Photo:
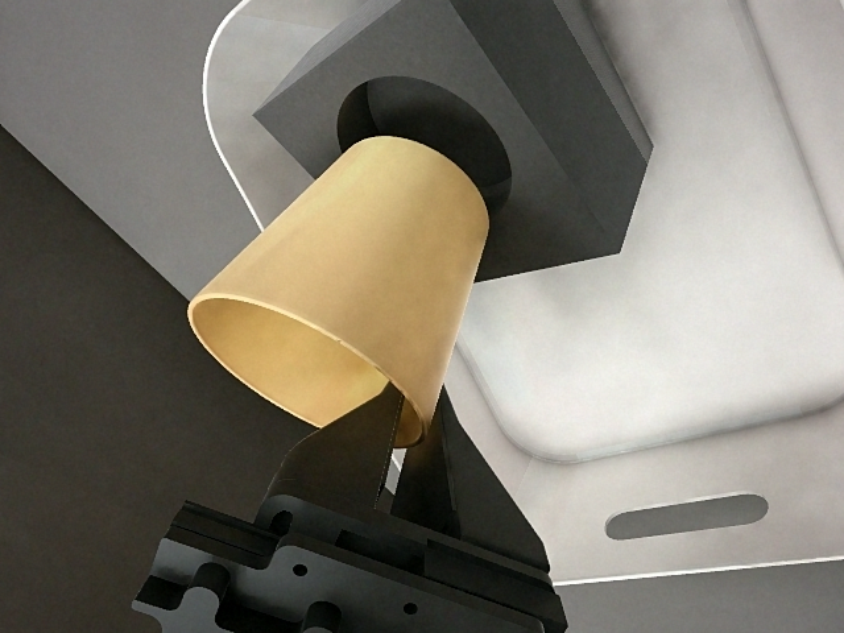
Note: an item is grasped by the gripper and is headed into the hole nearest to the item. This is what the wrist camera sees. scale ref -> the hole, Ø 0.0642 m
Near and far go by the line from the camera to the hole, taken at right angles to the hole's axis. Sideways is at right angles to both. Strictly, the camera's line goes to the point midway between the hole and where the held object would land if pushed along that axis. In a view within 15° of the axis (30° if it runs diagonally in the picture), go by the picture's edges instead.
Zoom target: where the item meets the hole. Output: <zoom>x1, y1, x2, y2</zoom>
<zoom>200, 0, 680, 480</zoom>
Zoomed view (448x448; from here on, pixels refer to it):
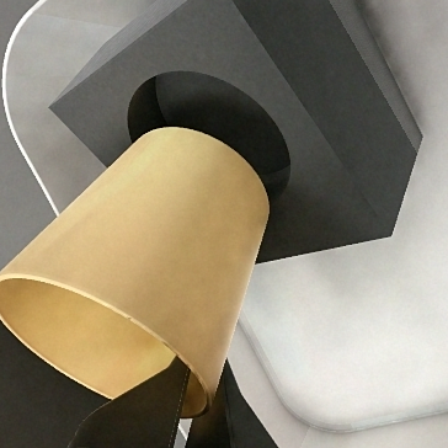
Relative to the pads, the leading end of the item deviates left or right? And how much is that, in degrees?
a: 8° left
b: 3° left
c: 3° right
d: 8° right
d
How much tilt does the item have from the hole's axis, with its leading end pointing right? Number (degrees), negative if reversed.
+1
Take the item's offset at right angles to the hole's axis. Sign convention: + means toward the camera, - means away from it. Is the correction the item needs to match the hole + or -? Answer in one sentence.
The correction is +.
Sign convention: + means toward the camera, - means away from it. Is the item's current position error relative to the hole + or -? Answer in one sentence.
The error is -.
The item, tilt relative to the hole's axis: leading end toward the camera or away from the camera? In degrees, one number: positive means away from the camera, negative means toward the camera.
0
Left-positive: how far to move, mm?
4.8 mm
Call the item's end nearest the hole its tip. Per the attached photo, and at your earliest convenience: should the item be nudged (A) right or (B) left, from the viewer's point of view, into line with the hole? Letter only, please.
B
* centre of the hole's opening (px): (206,151)
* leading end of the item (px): (199,188)
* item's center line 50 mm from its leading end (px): (137,290)
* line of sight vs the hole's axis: 48°
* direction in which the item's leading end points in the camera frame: [0.40, -0.77, 0.49]
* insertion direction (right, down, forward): [0.39, -0.78, 0.49]
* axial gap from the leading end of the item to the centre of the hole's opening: 6.9 mm
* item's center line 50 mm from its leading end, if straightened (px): (139,290)
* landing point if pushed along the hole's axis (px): (206,176)
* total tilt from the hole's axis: 1°
